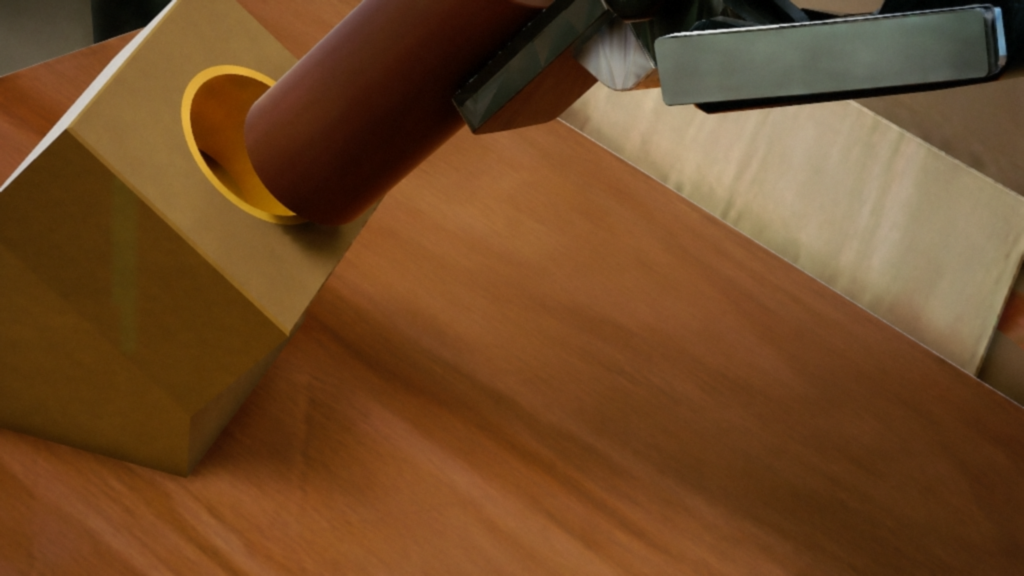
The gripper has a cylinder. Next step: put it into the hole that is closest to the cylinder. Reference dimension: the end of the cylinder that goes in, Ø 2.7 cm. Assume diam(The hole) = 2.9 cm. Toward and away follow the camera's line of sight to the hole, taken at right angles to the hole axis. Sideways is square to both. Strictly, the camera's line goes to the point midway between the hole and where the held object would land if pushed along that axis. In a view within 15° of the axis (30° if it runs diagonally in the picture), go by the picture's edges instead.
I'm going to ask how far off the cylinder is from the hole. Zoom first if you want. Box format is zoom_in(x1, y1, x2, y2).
zoom_in(190, 0, 650, 460)
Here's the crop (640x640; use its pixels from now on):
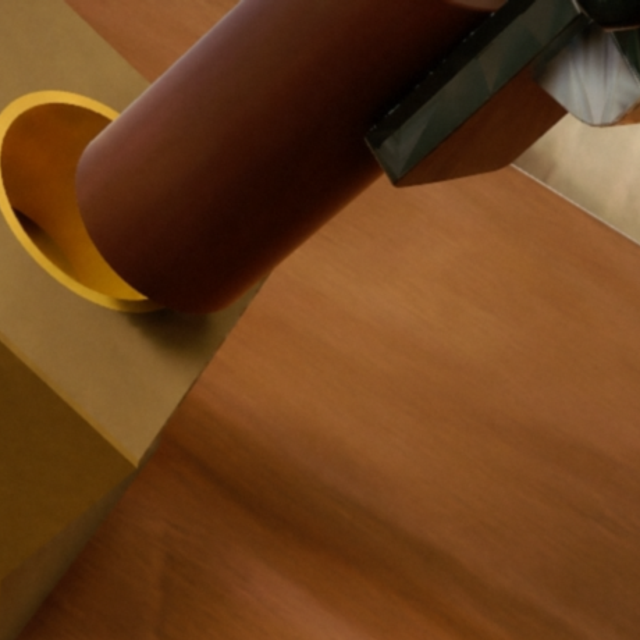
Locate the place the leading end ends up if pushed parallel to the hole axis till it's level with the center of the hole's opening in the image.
(133, 247)
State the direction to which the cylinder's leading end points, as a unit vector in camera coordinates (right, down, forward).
[-0.61, 0.48, 0.64]
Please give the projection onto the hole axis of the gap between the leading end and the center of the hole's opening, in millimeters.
6.7 mm
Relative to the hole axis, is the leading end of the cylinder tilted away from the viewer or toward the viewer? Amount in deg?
away, 1.2°
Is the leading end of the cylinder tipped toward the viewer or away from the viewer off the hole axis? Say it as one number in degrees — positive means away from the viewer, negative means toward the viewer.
1.2
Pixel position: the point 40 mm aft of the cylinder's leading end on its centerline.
(353, 52)
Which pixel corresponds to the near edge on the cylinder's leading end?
(111, 269)
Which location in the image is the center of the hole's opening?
(96, 200)
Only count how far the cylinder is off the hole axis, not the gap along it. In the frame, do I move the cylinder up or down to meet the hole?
up
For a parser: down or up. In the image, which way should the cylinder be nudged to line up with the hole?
up
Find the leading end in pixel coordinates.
(164, 221)
